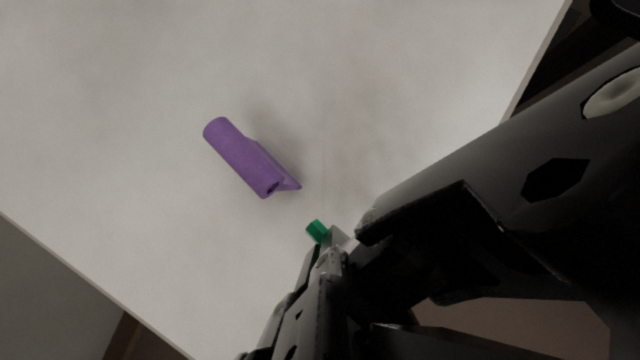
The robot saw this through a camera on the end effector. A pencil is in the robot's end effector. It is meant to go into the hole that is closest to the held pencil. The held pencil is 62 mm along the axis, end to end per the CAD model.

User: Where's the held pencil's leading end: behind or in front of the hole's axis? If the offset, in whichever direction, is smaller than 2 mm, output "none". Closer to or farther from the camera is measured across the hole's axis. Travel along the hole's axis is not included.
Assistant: in front
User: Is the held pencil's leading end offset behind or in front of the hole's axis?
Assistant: in front
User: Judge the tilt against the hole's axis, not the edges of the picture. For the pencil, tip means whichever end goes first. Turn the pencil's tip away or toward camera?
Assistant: toward
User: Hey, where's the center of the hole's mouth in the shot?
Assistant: [273, 187]
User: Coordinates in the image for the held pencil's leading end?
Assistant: [310, 225]
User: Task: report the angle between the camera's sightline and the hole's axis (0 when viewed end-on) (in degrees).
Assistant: 73 degrees
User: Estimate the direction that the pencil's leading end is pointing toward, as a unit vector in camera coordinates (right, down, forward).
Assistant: [-0.69, -0.65, 0.31]
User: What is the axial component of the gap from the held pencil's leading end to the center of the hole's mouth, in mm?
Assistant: 27 mm
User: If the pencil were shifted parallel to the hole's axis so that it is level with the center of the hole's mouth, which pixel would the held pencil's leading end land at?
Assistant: [270, 183]
